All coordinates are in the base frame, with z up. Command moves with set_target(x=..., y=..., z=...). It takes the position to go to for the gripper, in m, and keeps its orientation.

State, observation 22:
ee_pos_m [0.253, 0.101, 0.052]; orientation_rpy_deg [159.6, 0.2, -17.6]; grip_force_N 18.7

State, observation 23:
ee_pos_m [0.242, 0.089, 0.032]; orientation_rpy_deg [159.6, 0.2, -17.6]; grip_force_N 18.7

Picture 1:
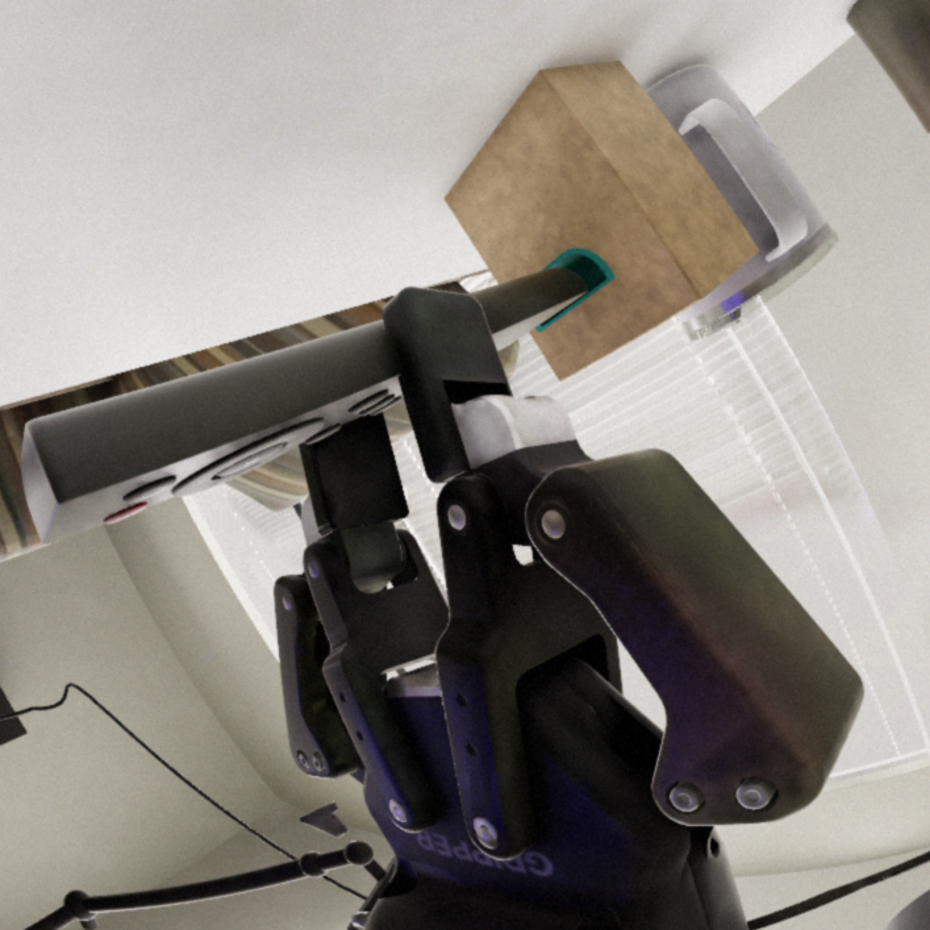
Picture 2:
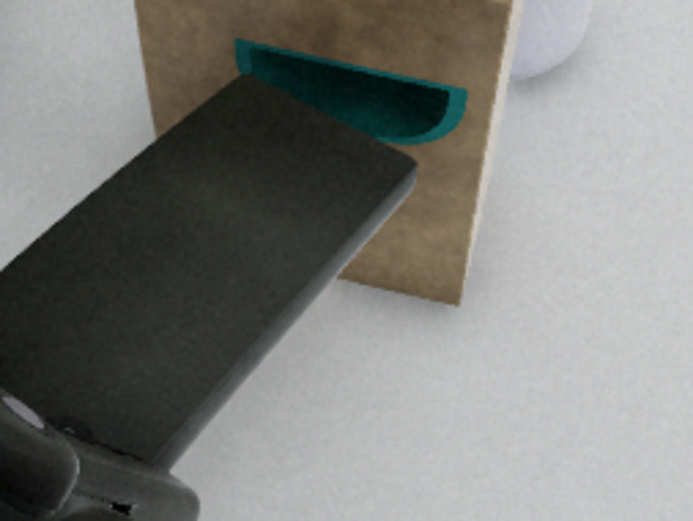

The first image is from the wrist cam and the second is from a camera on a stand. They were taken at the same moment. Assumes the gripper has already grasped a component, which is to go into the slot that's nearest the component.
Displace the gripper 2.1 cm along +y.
set_target(x=0.242, y=0.110, z=0.032)

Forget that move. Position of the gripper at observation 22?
[0.253, 0.101, 0.052]

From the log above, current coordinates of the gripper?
[0.242, 0.089, 0.032]
